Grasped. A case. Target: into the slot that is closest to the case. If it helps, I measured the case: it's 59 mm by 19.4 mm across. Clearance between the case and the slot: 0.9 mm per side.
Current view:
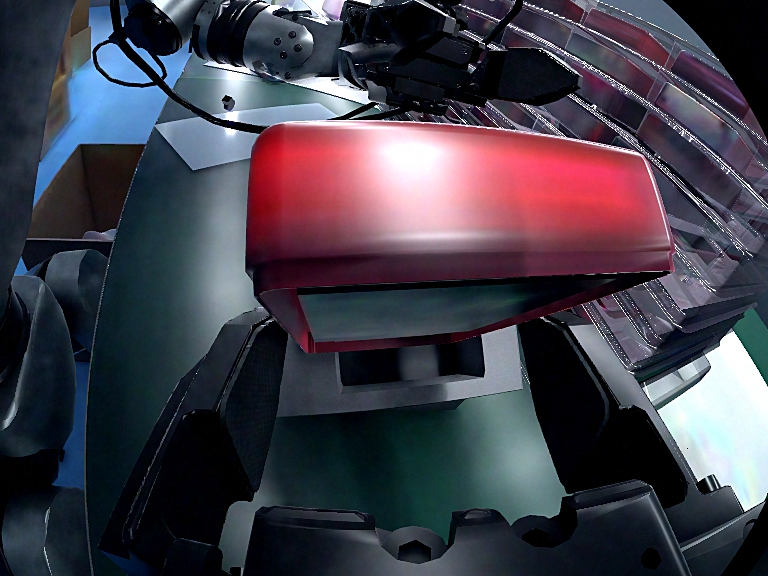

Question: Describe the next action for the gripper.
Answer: Swing the case's tail end 4 deg to the left and 3 deg toward the bottom of the picture, pivoting on its leading end. Move the case 13.6 mm to the right and 14.2 mm toward the bottom of the picture. Then slide it straight in.
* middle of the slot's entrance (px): [411, 360]
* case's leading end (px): [378, 324]
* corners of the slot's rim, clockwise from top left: [333, 341], [480, 327], [485, 377], [338, 394]
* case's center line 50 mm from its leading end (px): [403, 300]
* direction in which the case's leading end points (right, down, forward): [-0.15, 0.22, 0.96]
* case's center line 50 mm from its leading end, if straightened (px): [391, 308]
